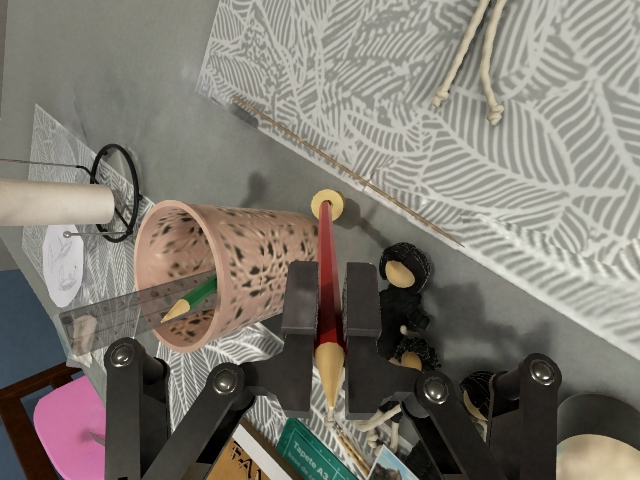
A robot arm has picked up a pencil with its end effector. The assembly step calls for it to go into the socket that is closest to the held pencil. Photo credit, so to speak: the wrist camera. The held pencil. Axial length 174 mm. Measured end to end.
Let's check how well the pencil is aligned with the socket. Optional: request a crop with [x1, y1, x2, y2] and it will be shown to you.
[280, 150, 380, 250]
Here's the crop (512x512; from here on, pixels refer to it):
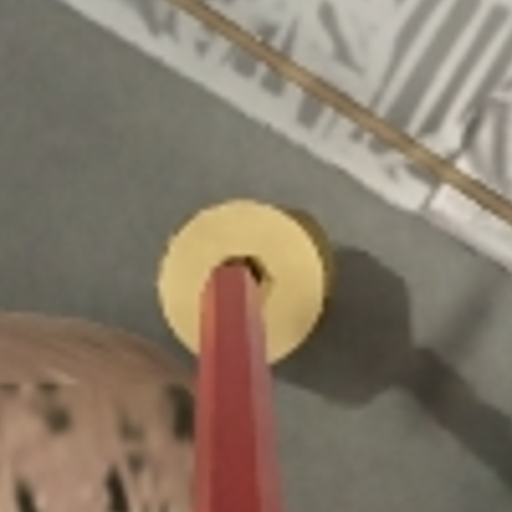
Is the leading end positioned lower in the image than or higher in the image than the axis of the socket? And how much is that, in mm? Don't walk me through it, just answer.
Higher, 0.3 mm
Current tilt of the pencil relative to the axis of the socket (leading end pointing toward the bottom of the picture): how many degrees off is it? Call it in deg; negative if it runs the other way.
-10
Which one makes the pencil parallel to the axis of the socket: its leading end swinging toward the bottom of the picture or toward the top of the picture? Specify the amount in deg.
Down, 10 deg
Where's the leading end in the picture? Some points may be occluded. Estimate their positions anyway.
(230, 288)
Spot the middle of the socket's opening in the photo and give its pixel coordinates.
(242, 285)
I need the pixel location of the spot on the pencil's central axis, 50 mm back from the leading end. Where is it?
(234, 395)
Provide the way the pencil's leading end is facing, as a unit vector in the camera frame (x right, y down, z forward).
[0.01, -0.30, 0.95]
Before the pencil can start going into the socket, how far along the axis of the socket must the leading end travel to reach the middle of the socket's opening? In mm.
Can't tell exactly from nearly end-on: probably 15 to 41 mm. A side view would help.
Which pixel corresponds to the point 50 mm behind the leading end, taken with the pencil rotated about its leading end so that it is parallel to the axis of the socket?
(253, 306)
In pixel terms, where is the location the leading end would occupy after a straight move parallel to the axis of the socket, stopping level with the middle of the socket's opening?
(224, 283)
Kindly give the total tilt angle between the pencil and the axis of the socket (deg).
10 deg
